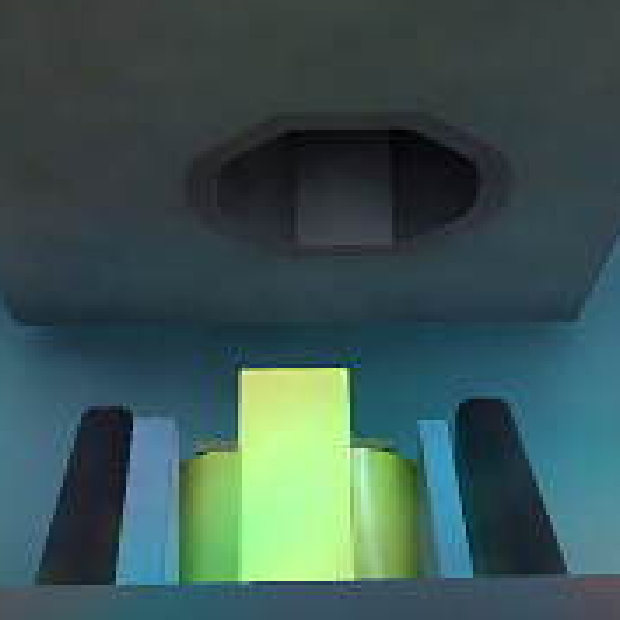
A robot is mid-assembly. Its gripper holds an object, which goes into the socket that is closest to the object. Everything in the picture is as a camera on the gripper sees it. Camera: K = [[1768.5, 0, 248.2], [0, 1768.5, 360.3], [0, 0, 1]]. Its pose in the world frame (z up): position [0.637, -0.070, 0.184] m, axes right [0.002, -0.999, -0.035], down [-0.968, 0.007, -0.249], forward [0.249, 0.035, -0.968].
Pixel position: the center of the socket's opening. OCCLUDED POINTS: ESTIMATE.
(347, 192)
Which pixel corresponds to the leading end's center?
(296, 432)
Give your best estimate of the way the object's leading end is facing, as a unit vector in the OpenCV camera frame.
[0.00, -0.91, 0.42]
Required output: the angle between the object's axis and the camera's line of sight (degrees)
67.8°
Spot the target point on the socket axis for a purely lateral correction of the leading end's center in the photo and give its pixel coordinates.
(350, 448)
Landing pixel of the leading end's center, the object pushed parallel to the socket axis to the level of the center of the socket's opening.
(294, 167)
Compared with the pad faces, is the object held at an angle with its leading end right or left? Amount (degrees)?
Right, 0.8°
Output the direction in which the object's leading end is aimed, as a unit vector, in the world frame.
[0.98, 0.01, -0.18]
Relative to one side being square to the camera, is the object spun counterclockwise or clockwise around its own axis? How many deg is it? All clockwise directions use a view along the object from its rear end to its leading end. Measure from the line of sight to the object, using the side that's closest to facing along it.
Counterclockwise, 0.5°
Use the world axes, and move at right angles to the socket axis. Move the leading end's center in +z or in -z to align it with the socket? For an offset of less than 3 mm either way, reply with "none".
-z
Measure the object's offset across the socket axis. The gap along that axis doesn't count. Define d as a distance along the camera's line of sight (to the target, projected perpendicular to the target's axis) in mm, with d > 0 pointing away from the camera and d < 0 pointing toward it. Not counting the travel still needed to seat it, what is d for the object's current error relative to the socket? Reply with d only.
-6
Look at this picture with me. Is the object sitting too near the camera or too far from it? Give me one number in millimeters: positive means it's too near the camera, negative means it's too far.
+6 mm
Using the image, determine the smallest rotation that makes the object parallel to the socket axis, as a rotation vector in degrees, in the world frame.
[0, -10, -1]
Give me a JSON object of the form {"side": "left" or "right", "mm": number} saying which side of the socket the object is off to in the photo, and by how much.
{"side": "left", "mm": 4}
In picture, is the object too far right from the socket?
No
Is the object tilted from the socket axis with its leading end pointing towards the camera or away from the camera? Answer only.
Away
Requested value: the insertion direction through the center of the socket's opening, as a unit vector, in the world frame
[1.00, 0.00, 0.00]
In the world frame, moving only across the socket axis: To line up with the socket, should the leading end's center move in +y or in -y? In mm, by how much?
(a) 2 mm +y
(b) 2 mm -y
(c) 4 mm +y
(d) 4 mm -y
d
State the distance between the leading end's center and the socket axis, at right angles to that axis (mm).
8 mm
